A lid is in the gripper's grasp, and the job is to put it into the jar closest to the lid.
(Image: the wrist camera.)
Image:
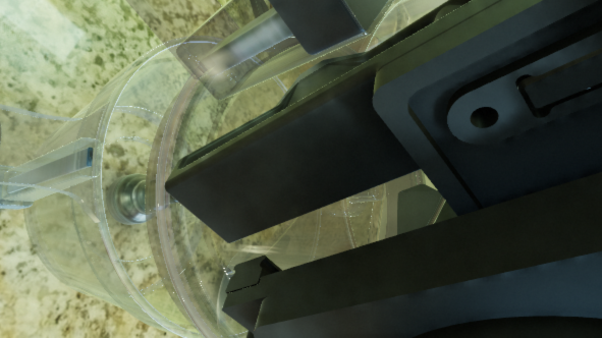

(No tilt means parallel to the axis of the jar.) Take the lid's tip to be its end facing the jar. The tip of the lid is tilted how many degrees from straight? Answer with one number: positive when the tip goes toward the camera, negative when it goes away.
-12°
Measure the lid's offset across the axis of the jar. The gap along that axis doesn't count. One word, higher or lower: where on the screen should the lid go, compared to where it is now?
higher
